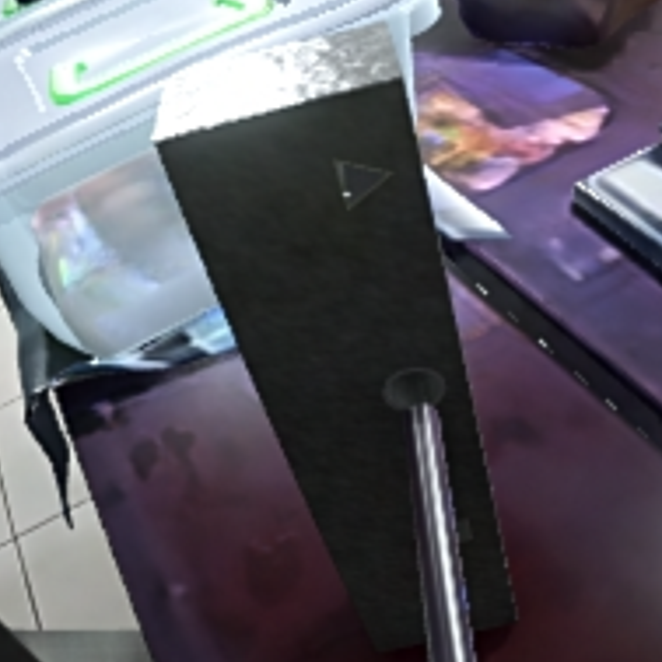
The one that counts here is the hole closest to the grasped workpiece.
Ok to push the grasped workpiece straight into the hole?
Not yet. Swing the grasped workpiece's tail end 3° away from the camera, pivoting on its leading end. Move the grasped workpiece 2 mm towards the camera. Then guide it straight in.

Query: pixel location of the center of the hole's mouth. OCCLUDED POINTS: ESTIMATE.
(414, 390)

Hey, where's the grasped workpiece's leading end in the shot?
(420, 416)

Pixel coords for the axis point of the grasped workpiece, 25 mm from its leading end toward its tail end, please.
(434, 498)

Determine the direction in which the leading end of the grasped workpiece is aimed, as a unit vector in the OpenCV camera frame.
[-0.11, -0.60, 0.79]

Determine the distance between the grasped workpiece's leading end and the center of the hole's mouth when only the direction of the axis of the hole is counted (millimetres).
7

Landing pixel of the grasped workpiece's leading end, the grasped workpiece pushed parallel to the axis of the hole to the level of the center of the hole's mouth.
(416, 396)

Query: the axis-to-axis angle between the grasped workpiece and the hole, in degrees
3
